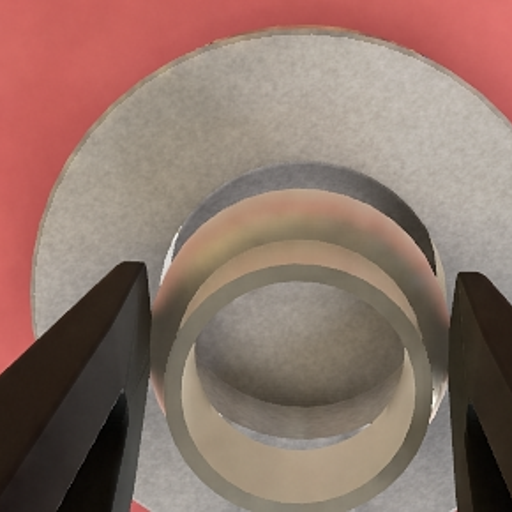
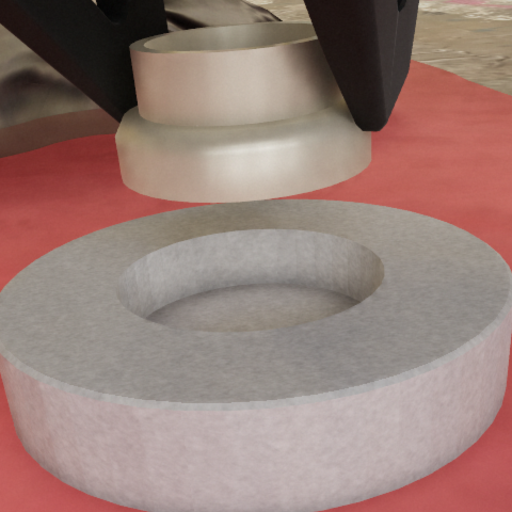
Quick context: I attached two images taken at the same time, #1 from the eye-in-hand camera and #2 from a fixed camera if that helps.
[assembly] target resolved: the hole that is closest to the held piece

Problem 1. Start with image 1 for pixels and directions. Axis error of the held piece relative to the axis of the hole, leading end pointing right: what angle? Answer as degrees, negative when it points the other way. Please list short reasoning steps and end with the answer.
Leading end at [300, 330]
10 mm back along its center line: [299, 363]
If it were straight, that would be at [299, 361]
The difference has a component of 0.0 px left
At about 8.36 px/mm, that's 0.0 / 8.36 = 0.0 mm
Its back end leans asin(0.0 / 10) = 0° that way
Final answer: 0

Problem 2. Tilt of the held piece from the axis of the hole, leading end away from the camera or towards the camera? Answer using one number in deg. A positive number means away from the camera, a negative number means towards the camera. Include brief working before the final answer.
If it were straight, the held piece would be seen about 21° from end-on
It's seen about 22° from end-on
Its back end leans 22 - 21 = 1° away from the camera, so its leading end points towards the camera
Final answer: -1

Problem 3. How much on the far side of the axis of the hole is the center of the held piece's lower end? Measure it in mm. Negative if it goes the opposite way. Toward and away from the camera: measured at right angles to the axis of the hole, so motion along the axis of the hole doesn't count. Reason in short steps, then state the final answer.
Image 1: leading end at [300, 330], hole at [303, 302]
Image 2: leading end at [246, 162], hole at [249, 272]
Let g be the gap along the axis, d the offset away from image 1's camera, and s the offset to the right in image 1
s ≈ -0.3 mm
In image 1 it looks 3.6 mm out along the axis: 0.33 g + 0.94 d = 3.6
In image 2 it looks 16.7 mm out along the axis: 0.93 g - 0.33 d - 0.17 s = 16.7
Solving: g = 17.1 mm, d = -2.2 mm
Final answer: -2.2

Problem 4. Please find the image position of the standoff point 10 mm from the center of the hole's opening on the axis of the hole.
[302, 326]

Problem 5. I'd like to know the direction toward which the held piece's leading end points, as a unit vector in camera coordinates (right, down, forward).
[-0.01, -0.13, 0.99]

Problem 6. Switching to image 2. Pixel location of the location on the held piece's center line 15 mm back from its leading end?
[237, 58]

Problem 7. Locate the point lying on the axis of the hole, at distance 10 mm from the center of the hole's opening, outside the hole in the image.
[244, 212]

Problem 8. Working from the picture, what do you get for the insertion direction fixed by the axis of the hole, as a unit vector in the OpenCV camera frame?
[0.07, 0.88, 0.48]

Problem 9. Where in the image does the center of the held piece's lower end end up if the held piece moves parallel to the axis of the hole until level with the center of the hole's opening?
[254, 267]

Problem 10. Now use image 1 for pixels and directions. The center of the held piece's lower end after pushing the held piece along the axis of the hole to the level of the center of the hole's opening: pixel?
[301, 288]

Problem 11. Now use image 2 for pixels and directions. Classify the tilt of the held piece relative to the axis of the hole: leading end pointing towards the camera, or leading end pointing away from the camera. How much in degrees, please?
away, 1°

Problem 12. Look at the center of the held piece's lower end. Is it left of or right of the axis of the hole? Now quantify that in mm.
right, 0.8 mm

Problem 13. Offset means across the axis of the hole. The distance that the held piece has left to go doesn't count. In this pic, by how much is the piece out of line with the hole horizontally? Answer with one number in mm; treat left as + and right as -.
-0.8 mm
